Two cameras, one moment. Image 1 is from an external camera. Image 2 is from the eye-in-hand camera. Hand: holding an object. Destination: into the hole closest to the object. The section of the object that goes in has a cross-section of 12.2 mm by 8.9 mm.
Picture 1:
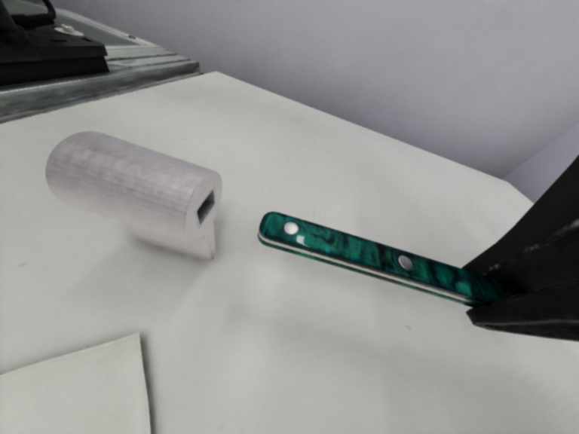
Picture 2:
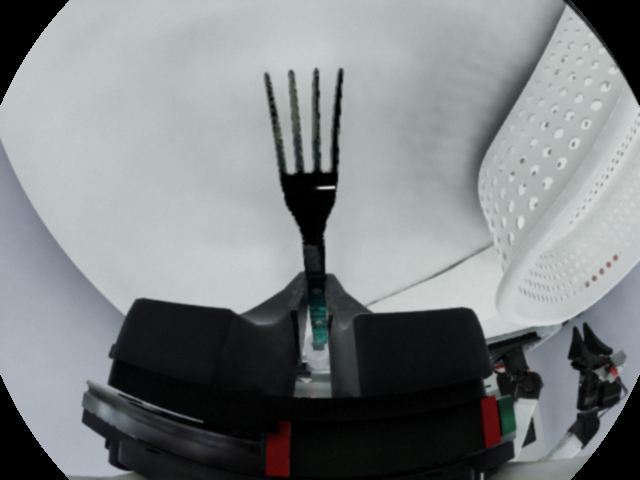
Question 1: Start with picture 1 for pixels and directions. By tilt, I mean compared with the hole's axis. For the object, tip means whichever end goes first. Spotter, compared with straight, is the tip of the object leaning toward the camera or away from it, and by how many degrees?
Away from the camera, 2.2°
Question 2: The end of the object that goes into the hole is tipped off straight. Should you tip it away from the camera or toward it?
toward
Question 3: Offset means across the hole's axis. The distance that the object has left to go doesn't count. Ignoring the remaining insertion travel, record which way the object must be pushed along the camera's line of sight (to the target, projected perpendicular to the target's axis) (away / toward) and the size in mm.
Away, 5.0 mm
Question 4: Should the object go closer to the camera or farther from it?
Farther
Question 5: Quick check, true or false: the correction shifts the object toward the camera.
False
